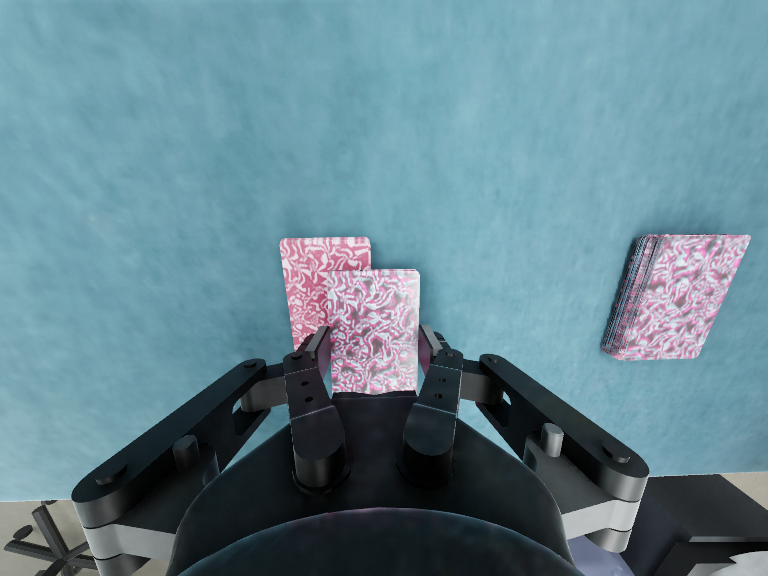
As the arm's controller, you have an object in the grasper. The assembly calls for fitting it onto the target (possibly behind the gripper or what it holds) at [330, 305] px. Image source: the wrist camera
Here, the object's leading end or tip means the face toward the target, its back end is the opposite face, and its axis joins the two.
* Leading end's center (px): [374, 336]
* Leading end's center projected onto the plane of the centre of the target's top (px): [374, 327]

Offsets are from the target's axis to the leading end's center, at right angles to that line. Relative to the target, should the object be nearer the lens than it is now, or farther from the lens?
Nearer

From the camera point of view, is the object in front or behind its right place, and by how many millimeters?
Behind, 9 mm

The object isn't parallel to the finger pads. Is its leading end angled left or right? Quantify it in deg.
Unclear from this view: somewhere between 29 deg left and 18 deg right. A closer look or another angle would help.

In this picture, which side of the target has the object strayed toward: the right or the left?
It has strayed toward the right.

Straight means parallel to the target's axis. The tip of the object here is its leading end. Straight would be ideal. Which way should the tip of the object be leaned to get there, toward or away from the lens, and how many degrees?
Toward the lens, 7°

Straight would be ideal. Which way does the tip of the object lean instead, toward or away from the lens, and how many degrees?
Away from the lens, 7°
